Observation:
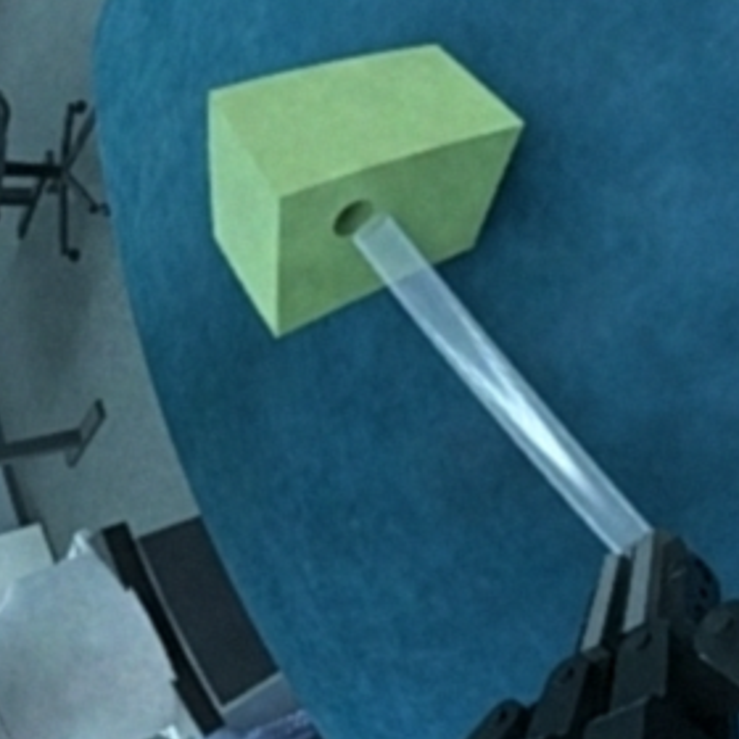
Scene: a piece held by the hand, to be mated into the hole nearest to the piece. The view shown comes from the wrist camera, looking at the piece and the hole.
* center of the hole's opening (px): (353, 218)
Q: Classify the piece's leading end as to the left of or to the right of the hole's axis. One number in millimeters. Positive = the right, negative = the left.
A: +2.0
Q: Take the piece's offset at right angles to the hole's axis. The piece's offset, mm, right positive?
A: 2.0 mm
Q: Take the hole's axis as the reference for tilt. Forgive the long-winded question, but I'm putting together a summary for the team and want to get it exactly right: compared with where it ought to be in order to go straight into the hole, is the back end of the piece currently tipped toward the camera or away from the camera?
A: Away
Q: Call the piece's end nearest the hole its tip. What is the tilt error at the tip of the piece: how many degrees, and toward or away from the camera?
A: 14° toward the camera
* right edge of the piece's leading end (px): (388, 213)
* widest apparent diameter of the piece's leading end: 44 px
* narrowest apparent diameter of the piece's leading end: 14 px
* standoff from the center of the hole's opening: 3.1 mm
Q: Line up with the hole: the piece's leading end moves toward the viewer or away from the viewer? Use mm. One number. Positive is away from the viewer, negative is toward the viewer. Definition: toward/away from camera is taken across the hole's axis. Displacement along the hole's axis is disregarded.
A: -3.3
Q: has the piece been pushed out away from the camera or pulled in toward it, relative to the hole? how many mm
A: pushed out away from the camera, 3.3 mm
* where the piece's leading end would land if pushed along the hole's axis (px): (364, 218)
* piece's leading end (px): (370, 227)
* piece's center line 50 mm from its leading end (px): (496, 382)
